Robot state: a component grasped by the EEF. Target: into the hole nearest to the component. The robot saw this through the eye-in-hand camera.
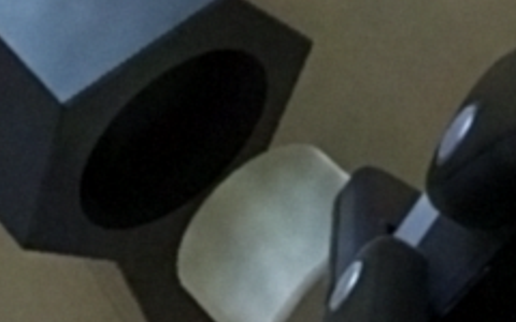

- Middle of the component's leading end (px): [256, 222]
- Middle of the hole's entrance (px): [177, 142]
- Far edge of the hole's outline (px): [214, 180]
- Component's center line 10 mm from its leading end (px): [303, 268]
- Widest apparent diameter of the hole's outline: 234 px
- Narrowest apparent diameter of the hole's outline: 116 px
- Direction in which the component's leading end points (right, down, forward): [-0.64, -0.59, 0.48]
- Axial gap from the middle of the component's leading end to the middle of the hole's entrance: 9.9 mm
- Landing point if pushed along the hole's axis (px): [211, 175]
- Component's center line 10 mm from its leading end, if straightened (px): [305, 272]
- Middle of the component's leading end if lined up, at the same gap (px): [226, 192]

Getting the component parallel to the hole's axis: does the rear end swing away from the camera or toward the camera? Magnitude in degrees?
Away, 7°

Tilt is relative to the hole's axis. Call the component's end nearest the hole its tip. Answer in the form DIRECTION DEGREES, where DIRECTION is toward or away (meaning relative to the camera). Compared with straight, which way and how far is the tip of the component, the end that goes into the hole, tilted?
away 7

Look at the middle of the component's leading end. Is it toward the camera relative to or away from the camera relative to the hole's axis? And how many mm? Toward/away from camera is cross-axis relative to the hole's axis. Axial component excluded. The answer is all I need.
Away, 13.0 mm

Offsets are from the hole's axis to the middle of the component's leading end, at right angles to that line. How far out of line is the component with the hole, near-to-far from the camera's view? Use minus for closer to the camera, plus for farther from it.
+13.0 mm
